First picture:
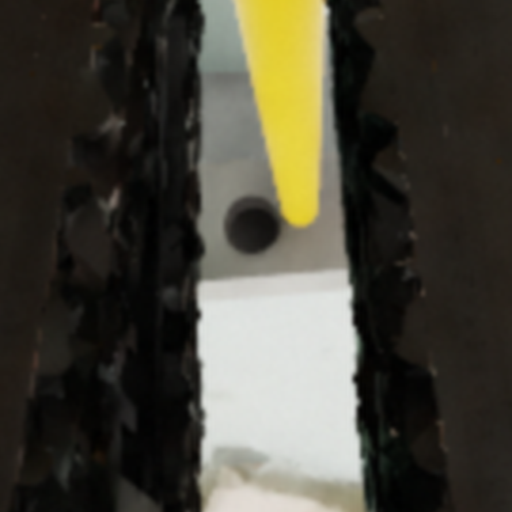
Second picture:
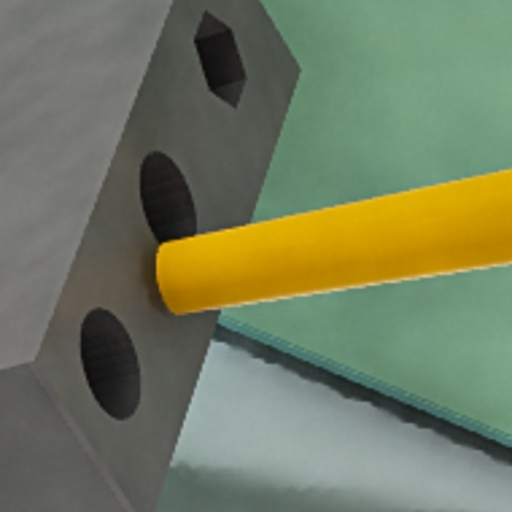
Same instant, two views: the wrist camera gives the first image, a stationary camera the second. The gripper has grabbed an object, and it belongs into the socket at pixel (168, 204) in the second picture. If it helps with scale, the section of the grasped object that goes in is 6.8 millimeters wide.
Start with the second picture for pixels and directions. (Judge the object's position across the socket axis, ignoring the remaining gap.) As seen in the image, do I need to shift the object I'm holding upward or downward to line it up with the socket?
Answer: upward

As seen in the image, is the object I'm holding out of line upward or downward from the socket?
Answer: downward

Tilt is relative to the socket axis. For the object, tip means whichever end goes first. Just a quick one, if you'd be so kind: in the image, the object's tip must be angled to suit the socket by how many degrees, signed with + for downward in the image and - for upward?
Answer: +5°

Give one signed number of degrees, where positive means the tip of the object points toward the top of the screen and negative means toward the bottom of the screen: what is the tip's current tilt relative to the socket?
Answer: 5

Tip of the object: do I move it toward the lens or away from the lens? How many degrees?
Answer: Away from the lens, 4°

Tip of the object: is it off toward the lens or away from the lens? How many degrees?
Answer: Toward the lens, 4°

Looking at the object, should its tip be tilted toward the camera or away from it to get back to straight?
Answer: away

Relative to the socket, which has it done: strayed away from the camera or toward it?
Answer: toward

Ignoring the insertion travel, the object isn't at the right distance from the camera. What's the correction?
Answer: Move it farther from the camera.

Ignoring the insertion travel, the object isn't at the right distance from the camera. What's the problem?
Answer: It's too close to the camera.
